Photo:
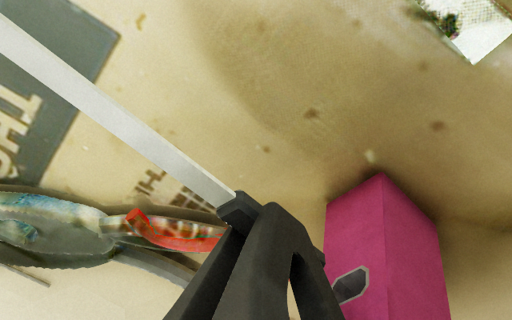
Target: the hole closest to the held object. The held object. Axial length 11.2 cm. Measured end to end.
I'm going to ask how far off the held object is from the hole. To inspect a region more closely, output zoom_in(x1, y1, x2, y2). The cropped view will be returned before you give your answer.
zoom_in(290, 210, 400, 320)
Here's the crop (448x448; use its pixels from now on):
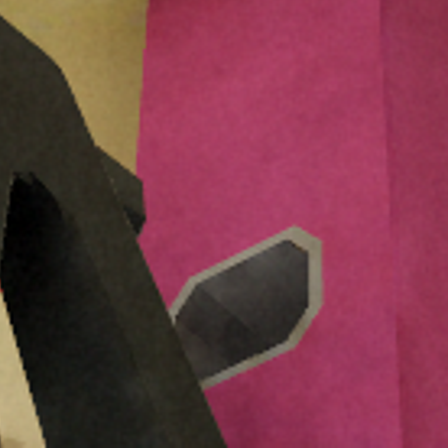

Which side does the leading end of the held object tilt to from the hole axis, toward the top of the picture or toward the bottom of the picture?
up

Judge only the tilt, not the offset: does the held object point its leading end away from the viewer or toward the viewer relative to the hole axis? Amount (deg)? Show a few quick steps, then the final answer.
If it were straight, the held object would be seen about 58° from end-on
It's seen about 46° from end-on
Its tail end leans 58 - 46 = 12° toward the viewer, so its leading end points away from the viewer
So: away, 12°

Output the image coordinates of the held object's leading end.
(102, 232)

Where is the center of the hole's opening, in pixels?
(239, 311)

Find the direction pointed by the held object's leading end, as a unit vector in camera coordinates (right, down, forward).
[0.65, 0.54, 0.54]

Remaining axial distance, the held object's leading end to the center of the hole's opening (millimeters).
13.3 mm

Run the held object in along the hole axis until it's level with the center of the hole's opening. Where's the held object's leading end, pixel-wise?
(223, 335)
